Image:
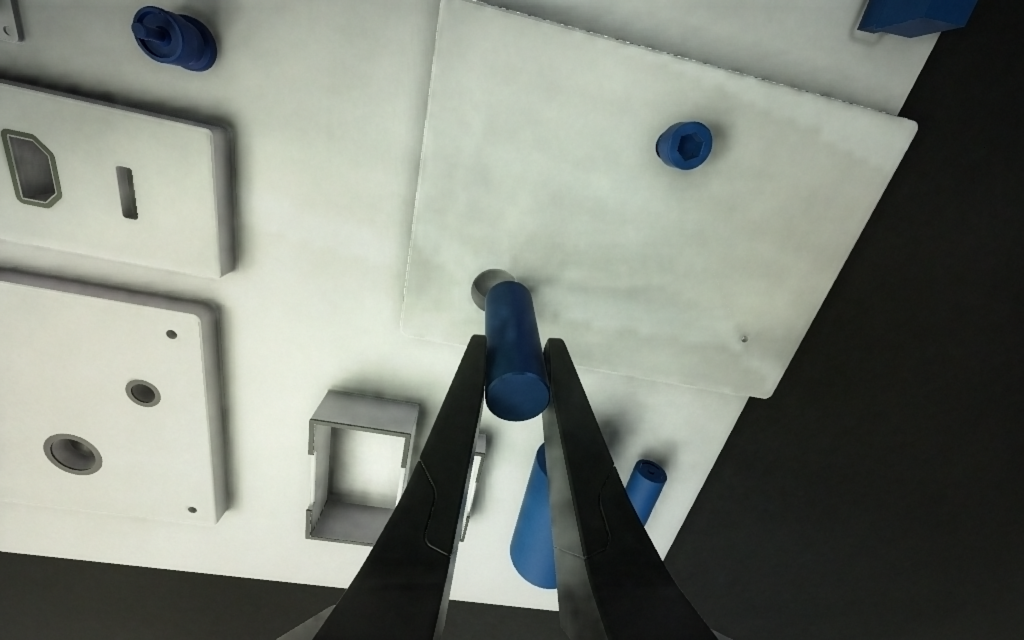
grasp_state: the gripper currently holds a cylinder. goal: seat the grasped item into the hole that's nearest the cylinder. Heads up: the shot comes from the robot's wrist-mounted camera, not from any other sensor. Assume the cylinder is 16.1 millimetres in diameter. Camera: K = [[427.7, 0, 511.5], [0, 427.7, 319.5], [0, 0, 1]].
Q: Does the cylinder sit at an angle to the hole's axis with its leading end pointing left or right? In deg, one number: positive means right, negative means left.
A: -1.1
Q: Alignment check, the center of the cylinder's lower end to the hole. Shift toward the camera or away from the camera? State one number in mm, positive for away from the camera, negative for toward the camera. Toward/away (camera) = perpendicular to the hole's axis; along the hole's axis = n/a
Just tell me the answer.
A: -1.4
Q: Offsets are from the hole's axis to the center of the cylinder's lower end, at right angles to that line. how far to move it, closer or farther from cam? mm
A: closer, 1.4 mm
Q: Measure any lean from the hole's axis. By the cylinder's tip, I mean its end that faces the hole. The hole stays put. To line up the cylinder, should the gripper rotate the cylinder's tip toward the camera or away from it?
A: Rotate the tip 7.3° away from the camera.
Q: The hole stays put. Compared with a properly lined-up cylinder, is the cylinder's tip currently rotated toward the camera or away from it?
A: The tip is rotated 7.3° toward the camera.
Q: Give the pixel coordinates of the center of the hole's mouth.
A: (495, 291)
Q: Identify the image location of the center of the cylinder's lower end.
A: (508, 301)
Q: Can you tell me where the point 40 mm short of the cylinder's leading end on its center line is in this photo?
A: (515, 375)
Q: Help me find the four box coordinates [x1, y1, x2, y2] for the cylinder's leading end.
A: [485, 280, 532, 321]
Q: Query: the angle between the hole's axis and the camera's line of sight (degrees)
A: 20.4 degrees
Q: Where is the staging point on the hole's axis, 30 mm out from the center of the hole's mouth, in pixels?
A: (494, 328)
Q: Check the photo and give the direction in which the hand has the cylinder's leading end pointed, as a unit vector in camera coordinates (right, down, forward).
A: [-0.05, -0.52, 0.85]
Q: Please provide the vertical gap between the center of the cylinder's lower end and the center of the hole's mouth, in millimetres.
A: 5.8 mm
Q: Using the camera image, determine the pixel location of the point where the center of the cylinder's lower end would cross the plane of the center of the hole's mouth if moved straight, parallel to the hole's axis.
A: (508, 295)
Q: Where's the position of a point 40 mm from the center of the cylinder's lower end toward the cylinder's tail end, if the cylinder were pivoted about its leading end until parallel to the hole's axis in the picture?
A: (512, 359)
